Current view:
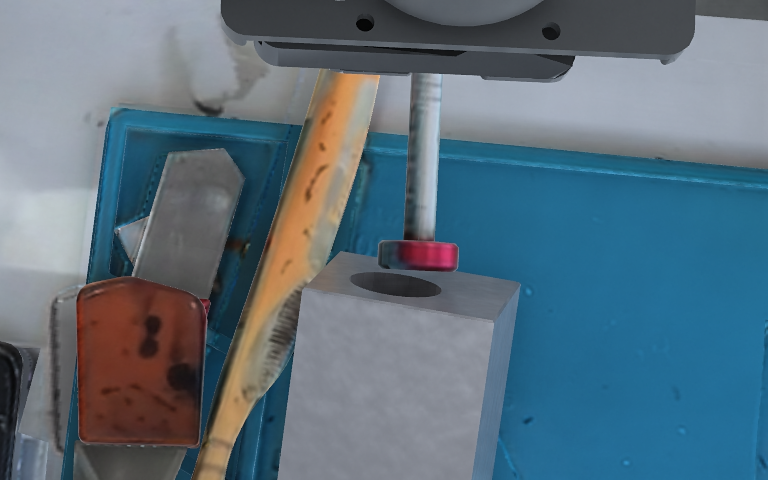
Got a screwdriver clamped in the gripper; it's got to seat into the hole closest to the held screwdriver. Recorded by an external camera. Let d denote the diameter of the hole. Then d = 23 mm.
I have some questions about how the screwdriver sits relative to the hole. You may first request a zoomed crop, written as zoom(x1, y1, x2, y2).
zoom(240, 10, 630, 400)
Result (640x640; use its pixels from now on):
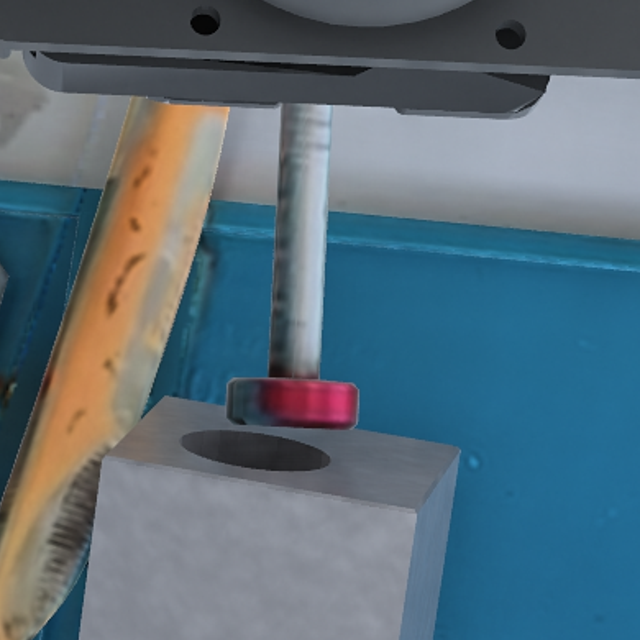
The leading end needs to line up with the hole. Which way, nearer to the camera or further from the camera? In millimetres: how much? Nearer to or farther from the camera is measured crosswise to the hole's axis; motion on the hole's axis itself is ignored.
2 mm nearer
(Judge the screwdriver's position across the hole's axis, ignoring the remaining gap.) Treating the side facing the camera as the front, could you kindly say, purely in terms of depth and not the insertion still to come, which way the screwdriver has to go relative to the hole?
Toward the front
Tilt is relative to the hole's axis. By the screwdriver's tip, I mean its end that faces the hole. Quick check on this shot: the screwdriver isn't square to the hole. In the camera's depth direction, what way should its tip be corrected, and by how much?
Away from the camera, 12.9°
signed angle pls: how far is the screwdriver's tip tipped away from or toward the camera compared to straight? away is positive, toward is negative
-12.9°
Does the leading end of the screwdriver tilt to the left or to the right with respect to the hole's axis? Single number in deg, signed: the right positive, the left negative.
5.1
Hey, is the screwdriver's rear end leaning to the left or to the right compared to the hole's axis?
left
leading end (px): [291, 427]
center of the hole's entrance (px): [255, 450]
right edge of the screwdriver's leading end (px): [357, 430]
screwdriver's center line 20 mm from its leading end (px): [297, 294]
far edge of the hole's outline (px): [258, 433]
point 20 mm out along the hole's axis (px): [273, 321]
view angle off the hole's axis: 76.5 degrees
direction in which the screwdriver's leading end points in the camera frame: [-0.05, 1.00, 0.00]
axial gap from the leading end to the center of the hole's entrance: 4 mm
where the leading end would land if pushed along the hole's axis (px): [287, 451]
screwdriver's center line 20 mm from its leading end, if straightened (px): [309, 298]
